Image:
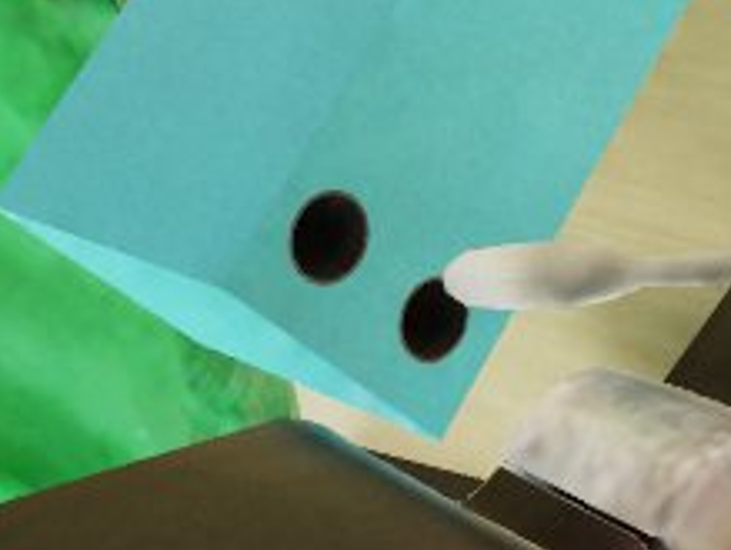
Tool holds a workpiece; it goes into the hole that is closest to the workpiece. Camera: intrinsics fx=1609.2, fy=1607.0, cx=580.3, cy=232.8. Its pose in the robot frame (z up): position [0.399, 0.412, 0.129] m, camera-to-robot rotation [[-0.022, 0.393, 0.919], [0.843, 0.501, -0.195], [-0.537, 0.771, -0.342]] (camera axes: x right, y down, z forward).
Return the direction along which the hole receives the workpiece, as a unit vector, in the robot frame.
[0.59, -0.81, 0.00]
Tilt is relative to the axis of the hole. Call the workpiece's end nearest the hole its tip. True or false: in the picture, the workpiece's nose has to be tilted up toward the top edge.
True
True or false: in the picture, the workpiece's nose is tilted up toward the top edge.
False
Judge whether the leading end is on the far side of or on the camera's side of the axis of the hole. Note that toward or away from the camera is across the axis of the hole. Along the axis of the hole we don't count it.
camera's side
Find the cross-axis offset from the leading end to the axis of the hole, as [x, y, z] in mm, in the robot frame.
[4.2, 3.1, -3.0]
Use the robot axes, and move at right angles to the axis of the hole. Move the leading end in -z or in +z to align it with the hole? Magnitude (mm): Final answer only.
3.0 mm -z
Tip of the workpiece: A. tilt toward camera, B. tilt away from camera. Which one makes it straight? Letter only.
B
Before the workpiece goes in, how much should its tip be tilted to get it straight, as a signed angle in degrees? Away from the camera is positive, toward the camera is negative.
+6°
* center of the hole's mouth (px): [329, 237]
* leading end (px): [450, 279]
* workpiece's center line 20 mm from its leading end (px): [621, 272]
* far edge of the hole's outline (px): [363, 247]
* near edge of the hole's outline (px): [294, 227]
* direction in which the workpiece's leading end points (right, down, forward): [-0.80, 0.05, 0.59]
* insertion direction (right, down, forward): [-0.69, -0.17, 0.70]
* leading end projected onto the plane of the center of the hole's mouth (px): [285, 230]
